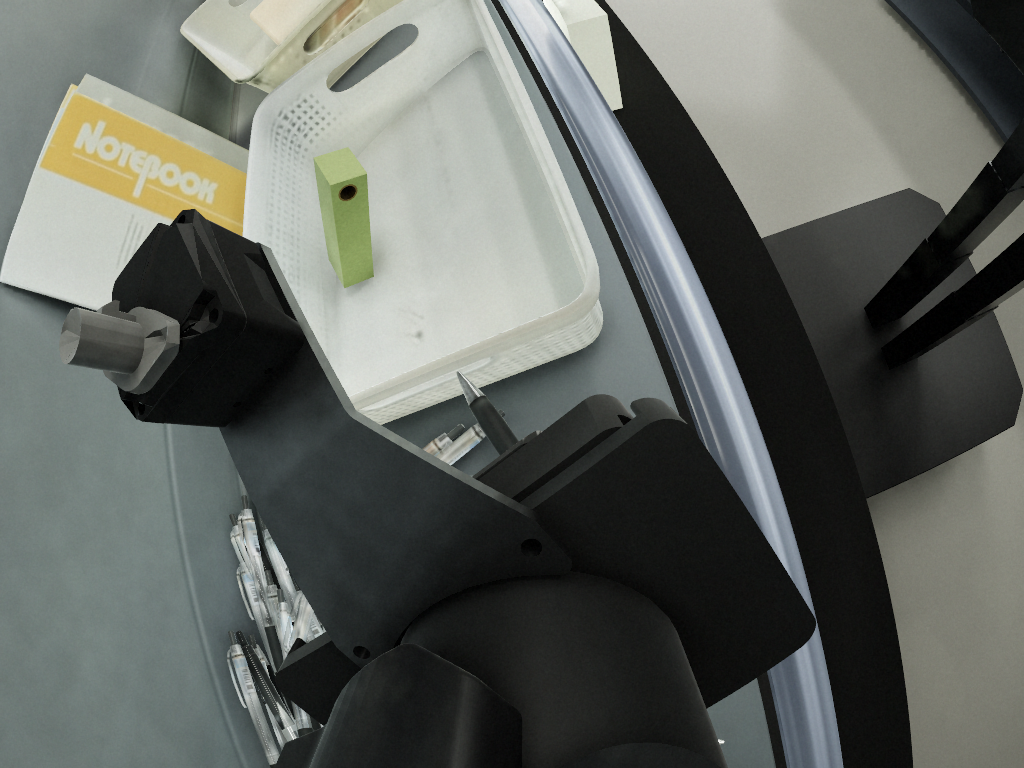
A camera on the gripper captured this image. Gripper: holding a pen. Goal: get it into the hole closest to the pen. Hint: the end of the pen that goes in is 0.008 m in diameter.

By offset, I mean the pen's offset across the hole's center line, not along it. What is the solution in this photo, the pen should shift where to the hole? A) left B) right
B
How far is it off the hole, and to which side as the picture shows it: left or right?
2.9 mm to the left
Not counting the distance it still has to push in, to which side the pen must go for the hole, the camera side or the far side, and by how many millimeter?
To the far side, 1.9 mm.
